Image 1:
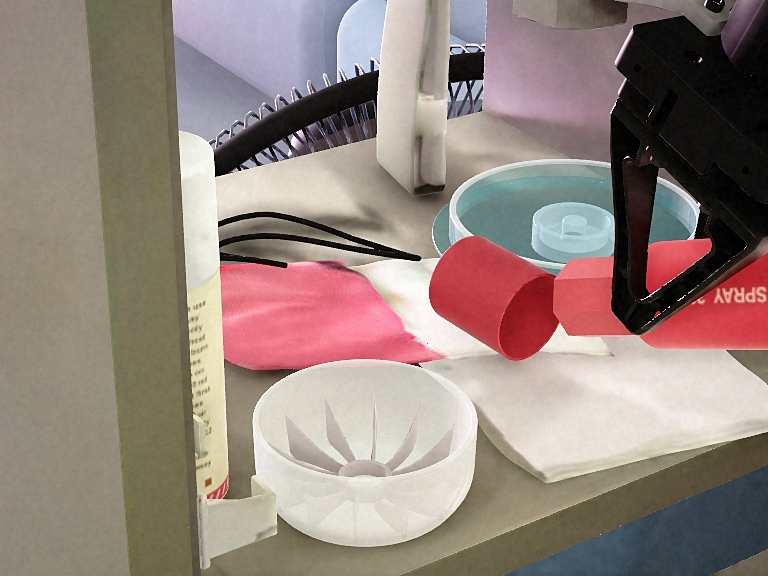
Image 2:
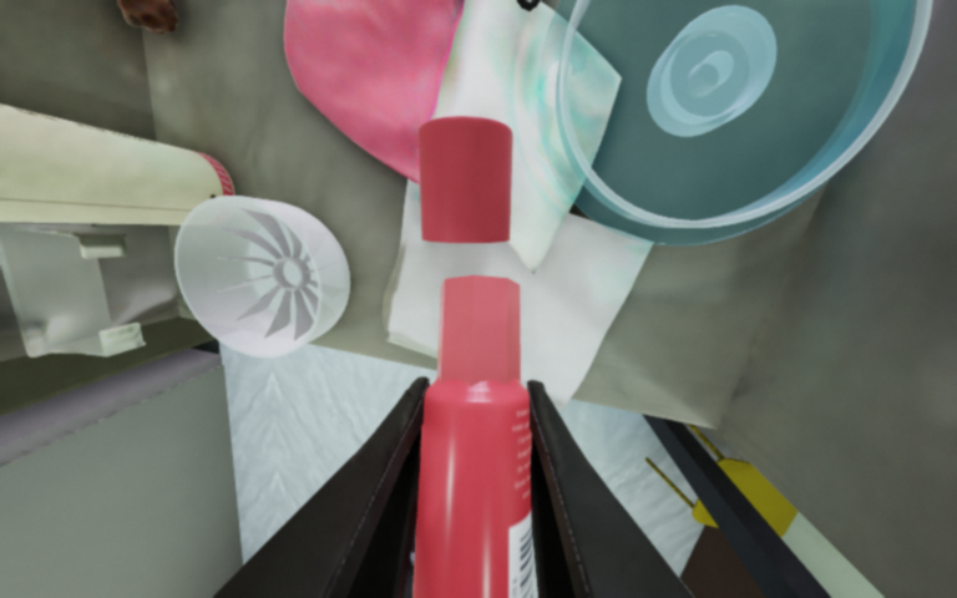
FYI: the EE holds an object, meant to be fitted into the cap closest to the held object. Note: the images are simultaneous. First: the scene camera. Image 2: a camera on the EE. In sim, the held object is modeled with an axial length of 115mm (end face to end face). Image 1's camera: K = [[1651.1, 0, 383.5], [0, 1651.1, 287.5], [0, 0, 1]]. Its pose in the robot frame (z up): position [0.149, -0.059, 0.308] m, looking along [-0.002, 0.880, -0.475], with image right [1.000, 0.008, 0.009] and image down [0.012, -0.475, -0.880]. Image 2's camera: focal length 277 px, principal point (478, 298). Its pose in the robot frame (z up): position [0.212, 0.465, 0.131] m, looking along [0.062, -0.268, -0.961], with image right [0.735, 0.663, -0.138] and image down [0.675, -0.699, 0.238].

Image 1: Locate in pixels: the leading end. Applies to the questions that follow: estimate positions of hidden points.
(580, 298)
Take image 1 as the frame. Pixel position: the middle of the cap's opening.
(531, 317)
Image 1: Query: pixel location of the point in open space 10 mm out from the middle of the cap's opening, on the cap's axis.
(552, 329)
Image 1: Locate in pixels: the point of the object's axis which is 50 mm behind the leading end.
(693, 294)
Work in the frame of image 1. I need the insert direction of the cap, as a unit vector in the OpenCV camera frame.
[-0.65, -0.40, 0.64]
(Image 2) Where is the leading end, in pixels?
(479, 285)
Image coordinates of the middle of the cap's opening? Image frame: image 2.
(466, 239)
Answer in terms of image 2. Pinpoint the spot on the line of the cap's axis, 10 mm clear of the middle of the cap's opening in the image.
(466, 264)
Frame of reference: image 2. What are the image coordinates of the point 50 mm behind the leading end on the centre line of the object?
(476, 434)
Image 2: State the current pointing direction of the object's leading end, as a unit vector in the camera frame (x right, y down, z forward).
[0.02, -0.99, 0.17]
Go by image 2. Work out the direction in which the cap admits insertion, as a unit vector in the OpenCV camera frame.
[0.01, -0.96, -0.28]
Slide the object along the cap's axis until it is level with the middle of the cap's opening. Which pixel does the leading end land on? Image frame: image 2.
(480, 242)
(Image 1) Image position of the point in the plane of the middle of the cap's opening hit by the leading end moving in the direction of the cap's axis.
(549, 281)
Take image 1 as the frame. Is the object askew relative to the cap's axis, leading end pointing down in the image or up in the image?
Down
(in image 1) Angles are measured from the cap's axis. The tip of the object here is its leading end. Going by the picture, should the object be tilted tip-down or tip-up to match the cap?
tip-up
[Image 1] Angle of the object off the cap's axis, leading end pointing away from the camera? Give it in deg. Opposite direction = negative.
+14
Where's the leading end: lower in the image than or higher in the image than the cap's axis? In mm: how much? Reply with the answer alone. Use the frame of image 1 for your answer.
Higher, 14.2 mm
